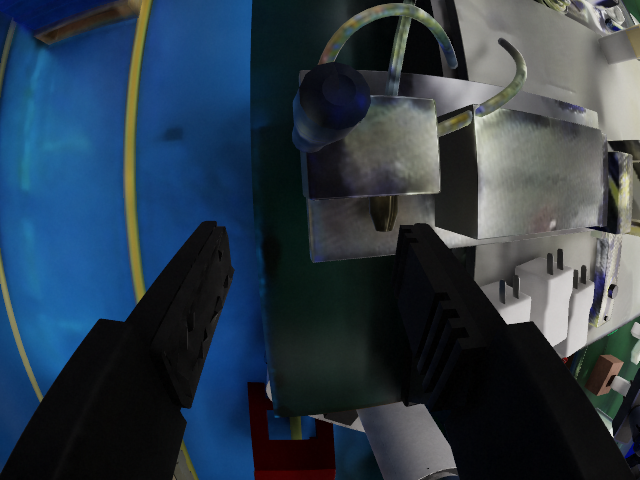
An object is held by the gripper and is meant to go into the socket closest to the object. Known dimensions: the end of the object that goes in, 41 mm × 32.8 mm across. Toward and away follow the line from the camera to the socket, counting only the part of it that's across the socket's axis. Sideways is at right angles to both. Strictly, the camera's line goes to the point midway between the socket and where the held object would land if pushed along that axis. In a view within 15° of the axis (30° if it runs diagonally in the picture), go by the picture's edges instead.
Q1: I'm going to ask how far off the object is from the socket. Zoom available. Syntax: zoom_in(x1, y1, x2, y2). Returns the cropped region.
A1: zoom_in(540, 340, 640, 440)
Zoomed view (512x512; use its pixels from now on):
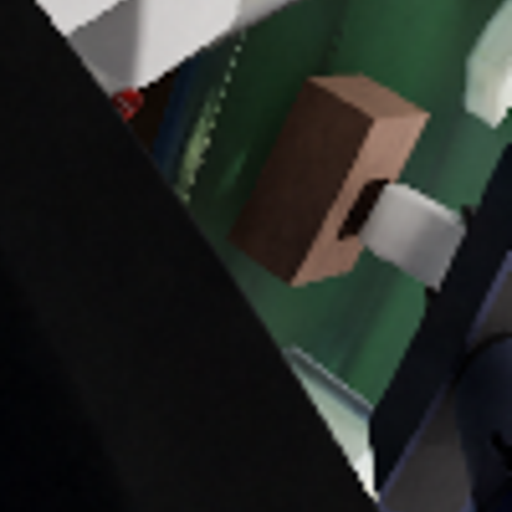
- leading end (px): [380, 213]
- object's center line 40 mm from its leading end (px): [437, 245]
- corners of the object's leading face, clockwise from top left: [384, 182], [405, 185], [376, 242], [354, 241]
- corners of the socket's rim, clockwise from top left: [363, 182], [392, 176], [363, 234], [333, 241]
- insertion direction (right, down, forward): [-0.13, -0.18, 0.98]
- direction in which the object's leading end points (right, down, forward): [-0.18, -0.15, 0.97]
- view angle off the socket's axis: 71 degrees
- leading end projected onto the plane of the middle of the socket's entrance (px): [368, 204]
